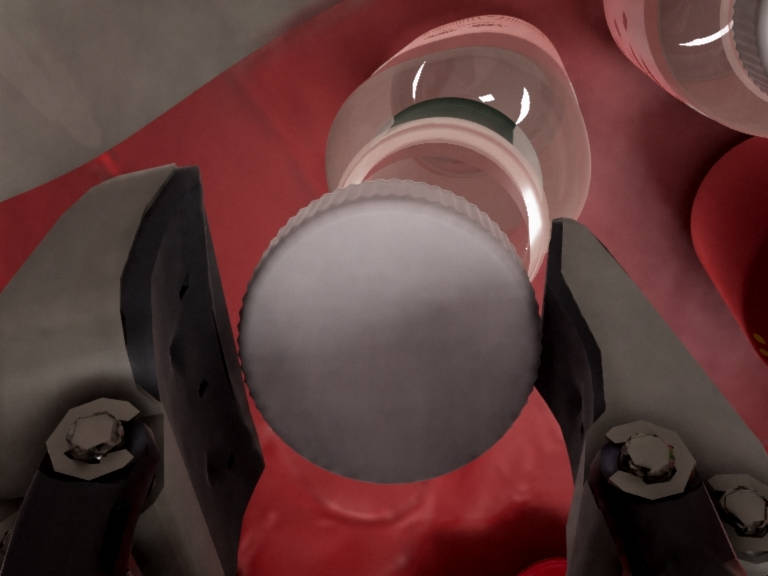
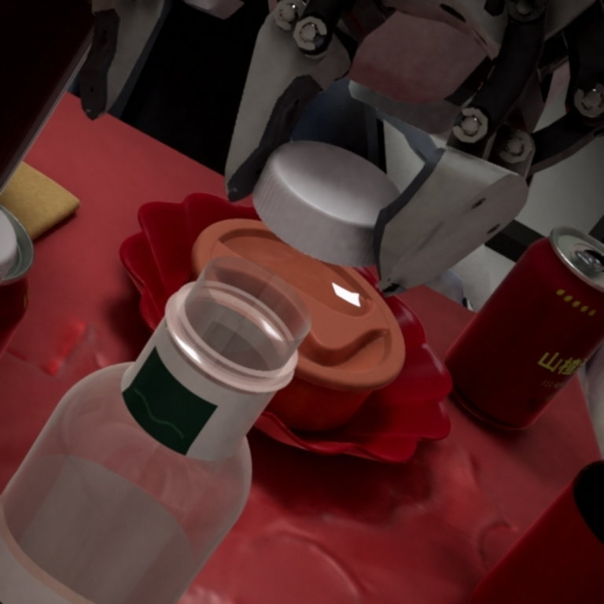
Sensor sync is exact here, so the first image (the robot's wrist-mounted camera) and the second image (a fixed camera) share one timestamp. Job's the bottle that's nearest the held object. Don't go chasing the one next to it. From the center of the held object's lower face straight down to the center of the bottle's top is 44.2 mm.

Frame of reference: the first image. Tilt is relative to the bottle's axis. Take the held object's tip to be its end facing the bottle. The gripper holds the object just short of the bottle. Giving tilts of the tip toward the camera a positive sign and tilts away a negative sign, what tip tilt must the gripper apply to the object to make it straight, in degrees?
+7.0°

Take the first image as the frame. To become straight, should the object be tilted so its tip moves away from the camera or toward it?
It should be tilted so its tip moves toward the camera.

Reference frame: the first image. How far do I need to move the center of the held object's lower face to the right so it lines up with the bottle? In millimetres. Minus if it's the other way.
2.9

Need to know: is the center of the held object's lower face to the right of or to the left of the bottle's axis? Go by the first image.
Left

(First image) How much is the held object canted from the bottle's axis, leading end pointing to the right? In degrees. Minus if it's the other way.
-4.6

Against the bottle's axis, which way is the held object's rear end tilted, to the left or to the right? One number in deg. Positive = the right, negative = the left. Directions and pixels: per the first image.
4.6
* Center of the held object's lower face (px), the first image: (391, 319)
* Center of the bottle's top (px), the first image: (436, 233)
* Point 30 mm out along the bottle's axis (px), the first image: (421, 287)
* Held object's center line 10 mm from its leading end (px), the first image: (389, 341)
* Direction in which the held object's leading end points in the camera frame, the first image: [0.03, -0.26, 0.97]
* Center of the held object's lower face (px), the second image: (322, 220)
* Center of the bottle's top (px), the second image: (238, 327)
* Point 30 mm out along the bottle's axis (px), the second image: (289, 251)
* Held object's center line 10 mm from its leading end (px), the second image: (335, 191)
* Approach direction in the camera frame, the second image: [-0.50, 0.72, 0.49]
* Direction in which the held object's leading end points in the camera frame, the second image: [-0.37, 0.76, 0.54]
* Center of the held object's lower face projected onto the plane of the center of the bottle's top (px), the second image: (245, 334)
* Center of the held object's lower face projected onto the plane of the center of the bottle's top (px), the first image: (421, 232)
